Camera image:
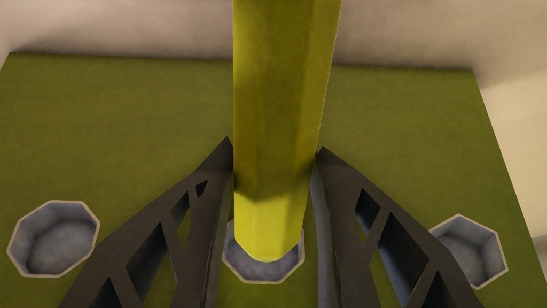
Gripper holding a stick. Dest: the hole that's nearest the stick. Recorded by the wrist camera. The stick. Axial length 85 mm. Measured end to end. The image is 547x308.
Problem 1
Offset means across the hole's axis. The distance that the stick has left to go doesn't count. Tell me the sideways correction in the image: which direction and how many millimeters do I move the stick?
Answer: Left, 0.8 mm
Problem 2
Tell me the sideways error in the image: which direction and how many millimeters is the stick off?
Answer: Right, 0.8 mm
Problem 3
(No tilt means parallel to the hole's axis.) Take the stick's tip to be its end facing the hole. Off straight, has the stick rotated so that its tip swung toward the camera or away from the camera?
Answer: Toward the camera
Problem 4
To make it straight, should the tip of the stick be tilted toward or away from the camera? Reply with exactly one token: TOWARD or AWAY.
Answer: AWAY
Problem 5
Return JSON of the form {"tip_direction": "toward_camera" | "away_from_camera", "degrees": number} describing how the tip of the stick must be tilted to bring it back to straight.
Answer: {"tip_direction": "away_from_camera", "degrees": 8}
